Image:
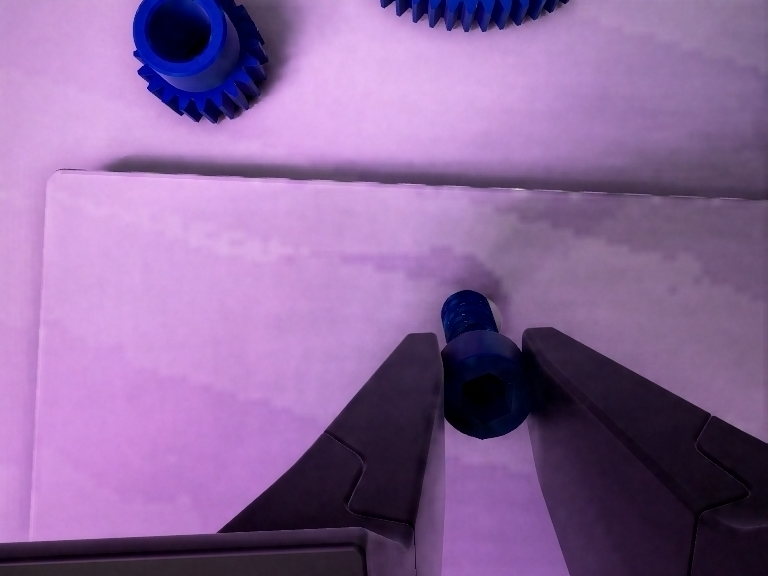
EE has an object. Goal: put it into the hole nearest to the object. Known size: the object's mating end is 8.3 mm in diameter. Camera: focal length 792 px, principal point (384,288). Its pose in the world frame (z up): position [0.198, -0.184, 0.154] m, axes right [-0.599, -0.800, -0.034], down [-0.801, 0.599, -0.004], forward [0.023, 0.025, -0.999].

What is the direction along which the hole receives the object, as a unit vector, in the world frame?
[0.00, 0.00, -1.00]
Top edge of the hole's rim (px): (473,295)

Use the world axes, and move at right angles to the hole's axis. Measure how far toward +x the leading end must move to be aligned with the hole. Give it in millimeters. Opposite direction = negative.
-2
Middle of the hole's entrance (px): (474,321)
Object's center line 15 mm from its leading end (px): (474,352)

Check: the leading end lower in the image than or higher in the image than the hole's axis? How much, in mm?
2 mm higher

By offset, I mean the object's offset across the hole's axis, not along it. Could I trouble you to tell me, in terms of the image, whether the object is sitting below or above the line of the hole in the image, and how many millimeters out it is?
Above, 2 mm

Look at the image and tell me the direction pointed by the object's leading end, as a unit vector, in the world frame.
[0.31, -0.20, -0.93]
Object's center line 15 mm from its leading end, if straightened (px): (472,314)
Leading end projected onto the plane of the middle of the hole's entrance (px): (464,311)

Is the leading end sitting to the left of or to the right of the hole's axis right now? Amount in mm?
2 mm left

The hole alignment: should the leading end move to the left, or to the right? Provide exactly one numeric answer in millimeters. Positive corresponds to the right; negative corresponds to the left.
+2
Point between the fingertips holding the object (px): (472,365)
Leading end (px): (465,311)

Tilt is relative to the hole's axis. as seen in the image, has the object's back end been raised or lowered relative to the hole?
it's been lowered.

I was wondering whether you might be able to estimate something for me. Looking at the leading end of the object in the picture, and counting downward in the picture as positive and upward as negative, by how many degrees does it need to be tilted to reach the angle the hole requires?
+22°
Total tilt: 22 deg
